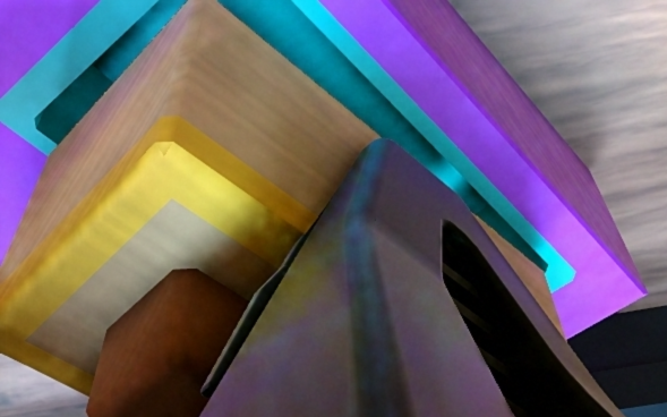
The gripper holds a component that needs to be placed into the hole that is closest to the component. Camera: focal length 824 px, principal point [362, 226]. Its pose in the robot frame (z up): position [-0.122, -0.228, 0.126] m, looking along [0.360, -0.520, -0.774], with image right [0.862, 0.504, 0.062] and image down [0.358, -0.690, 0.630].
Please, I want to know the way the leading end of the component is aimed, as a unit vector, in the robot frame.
[0.01, 0.00, -1.00]
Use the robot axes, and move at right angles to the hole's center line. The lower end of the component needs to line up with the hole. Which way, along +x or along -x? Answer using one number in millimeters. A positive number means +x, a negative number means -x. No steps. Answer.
0.0
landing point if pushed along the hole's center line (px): [314, 203]
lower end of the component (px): [314, 217]
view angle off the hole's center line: 37°
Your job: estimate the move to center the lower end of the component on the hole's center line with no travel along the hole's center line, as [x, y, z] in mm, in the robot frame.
[0.0, 0.1, 0.0]
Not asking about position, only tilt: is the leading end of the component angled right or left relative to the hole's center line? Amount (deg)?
1° right
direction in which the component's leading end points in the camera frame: [-0.05, -0.63, 0.78]
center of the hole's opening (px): [314, 202]
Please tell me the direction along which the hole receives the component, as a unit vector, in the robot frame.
[0.00, 0.00, -1.00]
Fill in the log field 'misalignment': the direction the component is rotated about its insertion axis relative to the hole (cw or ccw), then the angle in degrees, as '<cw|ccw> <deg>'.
ccw 5
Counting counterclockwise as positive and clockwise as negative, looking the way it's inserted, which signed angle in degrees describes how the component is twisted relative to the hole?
5°
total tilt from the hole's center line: 1°
